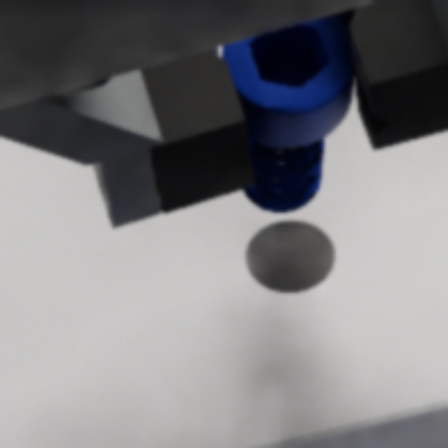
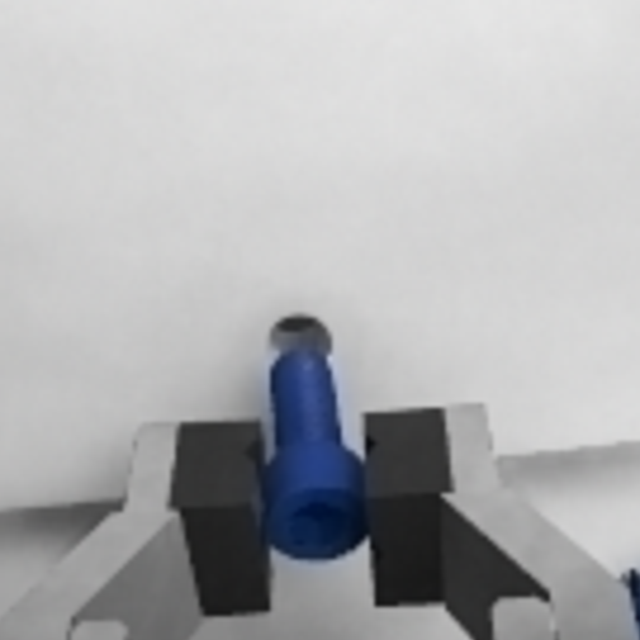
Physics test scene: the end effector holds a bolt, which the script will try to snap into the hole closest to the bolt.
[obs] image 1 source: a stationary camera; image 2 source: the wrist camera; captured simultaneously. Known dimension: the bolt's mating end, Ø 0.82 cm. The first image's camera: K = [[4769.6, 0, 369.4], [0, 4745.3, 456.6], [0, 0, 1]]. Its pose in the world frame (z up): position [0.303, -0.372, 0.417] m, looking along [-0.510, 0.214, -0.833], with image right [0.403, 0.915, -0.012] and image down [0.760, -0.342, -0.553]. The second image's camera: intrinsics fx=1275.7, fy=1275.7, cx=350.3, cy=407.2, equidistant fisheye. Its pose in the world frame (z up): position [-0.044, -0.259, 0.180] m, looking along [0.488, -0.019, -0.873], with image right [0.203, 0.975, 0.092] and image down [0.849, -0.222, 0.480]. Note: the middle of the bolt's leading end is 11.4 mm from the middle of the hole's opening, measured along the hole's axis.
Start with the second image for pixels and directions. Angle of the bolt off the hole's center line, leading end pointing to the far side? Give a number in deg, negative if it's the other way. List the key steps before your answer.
Leading end at (301, 373)
20 mm back along its center line: (313, 478)
If it were straight, that would be at (310, 450)
The difference has a component of 30.0 px to the far side
At about 7.18 px/mm, that's 30.0 / 7.18 = 4.2 mm
Its back end leans asin(4.2 / 20) = 12° that way, so its leading end points to the near side
Answer: -12

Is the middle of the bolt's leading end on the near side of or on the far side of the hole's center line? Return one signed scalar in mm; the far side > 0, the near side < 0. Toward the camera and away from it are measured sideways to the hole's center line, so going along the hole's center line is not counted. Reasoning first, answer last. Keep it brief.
The second image: leading end at (301, 373), hole at (299, 345)
The first image: leading end at (280, 178), hole at (290, 256)
Let g be the gap along the axis, d the offset away from the second image's camera, and s the offset to the right in the second image
s ≈ -0.2 mm
In the second image it looks 3.6 mm out along the axis: 0.44 g + 0.9 d = 3.6
In the first image it looks 7.9 mm out along the axis: 0.59 g - 0.78 d + 0.21 s = 7.9
Solving: g = 11.4 mm, d = -1.6 mm
Answer: -1.6

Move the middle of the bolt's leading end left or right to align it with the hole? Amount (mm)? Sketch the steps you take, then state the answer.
Leading end at (301, 373), hole at (299, 345)
Gap along the axis ≈ 11.4 mm
Pushed straight in, it lands at (296, 335)
Its miss has a component of 1.5 px left
Scale that way ≈ 7.16 px/mm
Offset = 1.5 / 7.16 = 0.2 mm
Answer: 0.2 mm right
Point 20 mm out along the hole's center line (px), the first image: (285, 138)
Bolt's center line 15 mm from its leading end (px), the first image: (285, 112)
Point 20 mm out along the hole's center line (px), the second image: (307, 415)
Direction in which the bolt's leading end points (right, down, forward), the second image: [-0.10, -0.65, 0.75]
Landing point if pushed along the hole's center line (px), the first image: (283, 244)
